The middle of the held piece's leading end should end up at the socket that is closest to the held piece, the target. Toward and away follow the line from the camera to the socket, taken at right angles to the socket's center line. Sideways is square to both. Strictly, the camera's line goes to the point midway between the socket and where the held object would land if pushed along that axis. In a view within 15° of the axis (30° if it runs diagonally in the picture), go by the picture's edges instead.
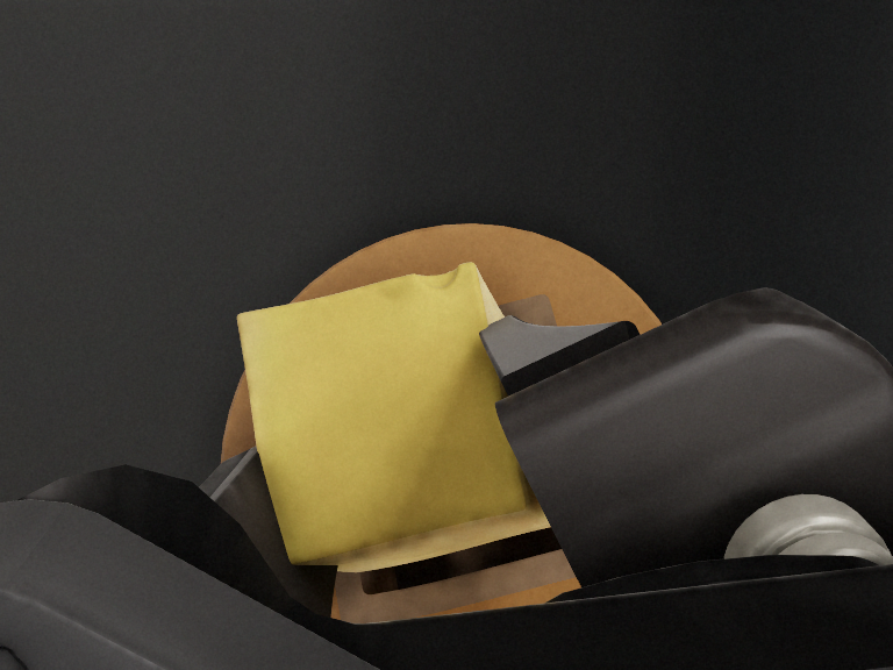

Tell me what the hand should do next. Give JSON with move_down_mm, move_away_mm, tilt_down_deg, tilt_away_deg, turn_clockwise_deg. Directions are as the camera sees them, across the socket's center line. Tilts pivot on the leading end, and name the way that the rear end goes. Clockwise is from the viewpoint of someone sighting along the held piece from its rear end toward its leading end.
{"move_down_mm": 0.3, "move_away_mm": -2.8, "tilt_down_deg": 0, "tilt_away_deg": 0, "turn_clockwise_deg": 0}
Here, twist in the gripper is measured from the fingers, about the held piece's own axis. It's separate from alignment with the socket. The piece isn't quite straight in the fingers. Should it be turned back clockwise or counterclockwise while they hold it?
It should be turned back counterclockwise, 11 degrees.
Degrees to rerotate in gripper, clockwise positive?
-11°
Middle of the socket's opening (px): [448, 456]
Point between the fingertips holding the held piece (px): [394, 452]
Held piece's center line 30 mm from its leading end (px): [382, 415]
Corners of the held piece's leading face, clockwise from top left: [319, 372], [510, 320], [561, 527], [355, 576]
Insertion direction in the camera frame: [0.23, 0.25, 0.94]
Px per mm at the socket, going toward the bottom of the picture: 6.2
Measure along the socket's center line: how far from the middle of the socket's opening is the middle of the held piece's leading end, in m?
Unclear from nearly end-on: probably 0.000 to 0.009 m. A look from the side would settle it.
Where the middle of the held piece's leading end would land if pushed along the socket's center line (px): [435, 446]
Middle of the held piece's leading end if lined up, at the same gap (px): [447, 456]
